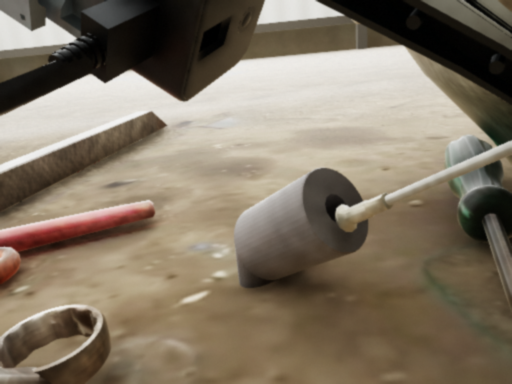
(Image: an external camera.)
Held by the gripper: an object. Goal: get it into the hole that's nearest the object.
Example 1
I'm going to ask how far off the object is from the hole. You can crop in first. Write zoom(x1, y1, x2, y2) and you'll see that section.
zoom(300, 170, 420, 290)
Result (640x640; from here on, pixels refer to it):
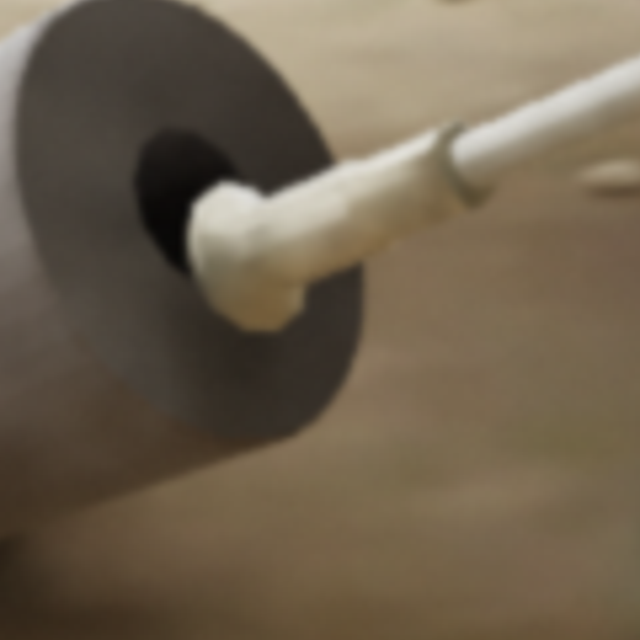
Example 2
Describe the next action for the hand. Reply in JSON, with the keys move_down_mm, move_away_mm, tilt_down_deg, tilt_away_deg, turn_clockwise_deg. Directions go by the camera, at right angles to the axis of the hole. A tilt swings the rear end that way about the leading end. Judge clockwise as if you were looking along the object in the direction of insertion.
{"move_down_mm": -4.0, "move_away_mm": 2.3, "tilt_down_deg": 0, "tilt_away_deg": -1, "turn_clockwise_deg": 0}
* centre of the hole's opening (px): (197, 207)
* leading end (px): (224, 267)
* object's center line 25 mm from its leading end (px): (568, 120)
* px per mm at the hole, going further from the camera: 10.3
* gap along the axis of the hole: 1.7 mm
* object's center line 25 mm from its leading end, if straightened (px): (563, 119)
